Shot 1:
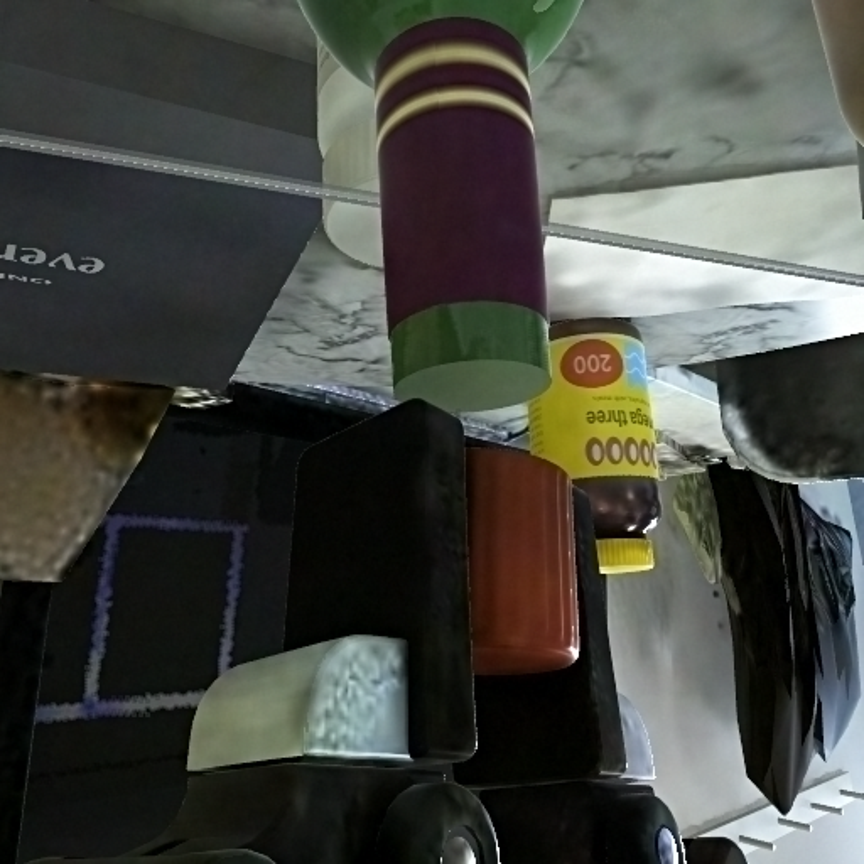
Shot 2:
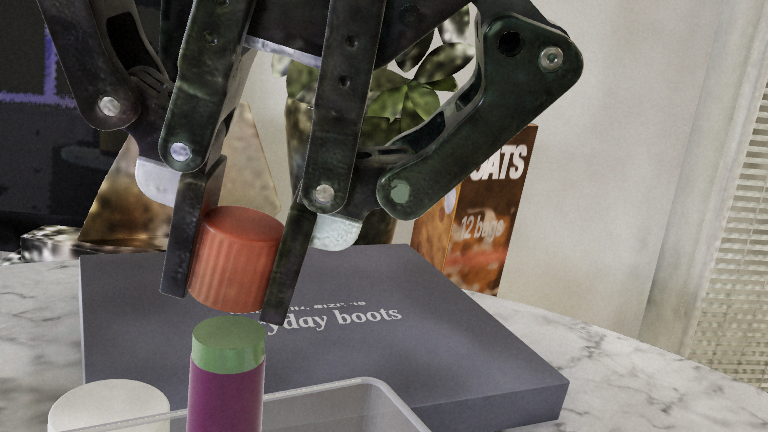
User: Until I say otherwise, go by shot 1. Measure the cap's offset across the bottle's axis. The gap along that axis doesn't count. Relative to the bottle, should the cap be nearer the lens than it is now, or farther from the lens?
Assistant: Nearer

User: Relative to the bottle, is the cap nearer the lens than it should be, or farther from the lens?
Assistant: Farther

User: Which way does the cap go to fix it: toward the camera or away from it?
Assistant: Toward the camera, 1.5 mm.

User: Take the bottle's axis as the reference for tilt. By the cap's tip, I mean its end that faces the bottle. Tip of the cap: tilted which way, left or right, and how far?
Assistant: 4° to the right

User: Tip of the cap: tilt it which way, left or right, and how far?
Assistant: 4° to the left

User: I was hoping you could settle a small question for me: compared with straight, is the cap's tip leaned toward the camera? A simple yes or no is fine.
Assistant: No

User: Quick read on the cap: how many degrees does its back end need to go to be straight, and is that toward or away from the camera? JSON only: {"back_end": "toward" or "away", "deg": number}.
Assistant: {"back_end": "away", "deg": 10}
